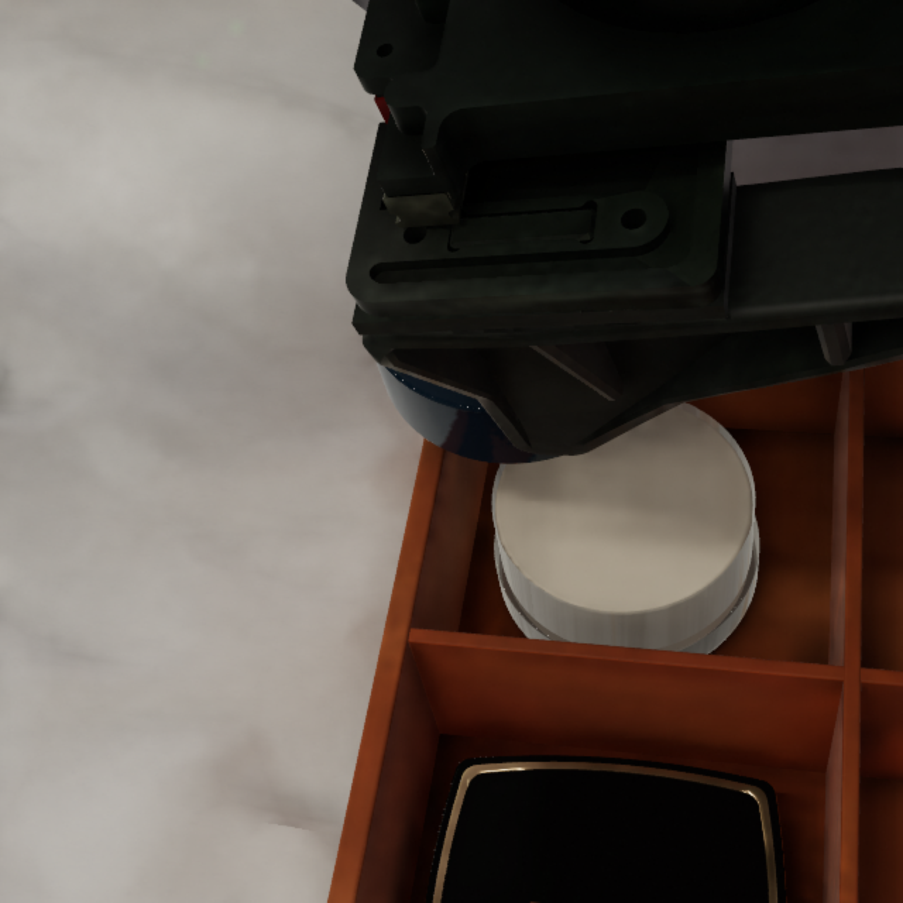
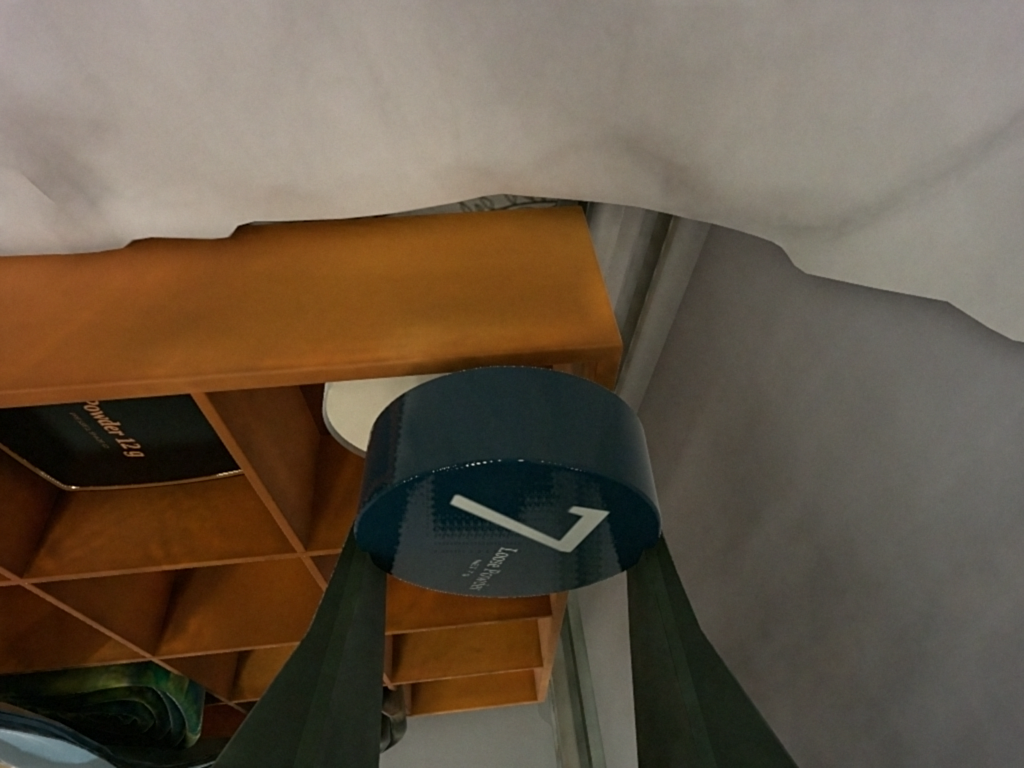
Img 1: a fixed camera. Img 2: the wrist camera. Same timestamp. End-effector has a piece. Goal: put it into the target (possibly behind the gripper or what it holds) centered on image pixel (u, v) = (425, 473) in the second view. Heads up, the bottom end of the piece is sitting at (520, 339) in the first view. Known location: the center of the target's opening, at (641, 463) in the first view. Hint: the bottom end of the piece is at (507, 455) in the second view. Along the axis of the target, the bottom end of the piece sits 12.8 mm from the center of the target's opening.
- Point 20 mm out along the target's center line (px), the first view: (637, 405)
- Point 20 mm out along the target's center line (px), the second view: (426, 546)
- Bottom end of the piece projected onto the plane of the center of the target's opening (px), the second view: (501, 408)
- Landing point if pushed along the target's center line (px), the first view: (526, 376)
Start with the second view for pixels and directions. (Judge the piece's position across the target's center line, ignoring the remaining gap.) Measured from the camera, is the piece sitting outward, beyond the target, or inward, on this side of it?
Inward
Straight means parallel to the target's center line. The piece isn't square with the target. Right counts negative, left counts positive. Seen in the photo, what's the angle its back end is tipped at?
5°
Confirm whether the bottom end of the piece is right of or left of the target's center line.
Right
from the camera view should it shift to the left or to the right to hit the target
to the left
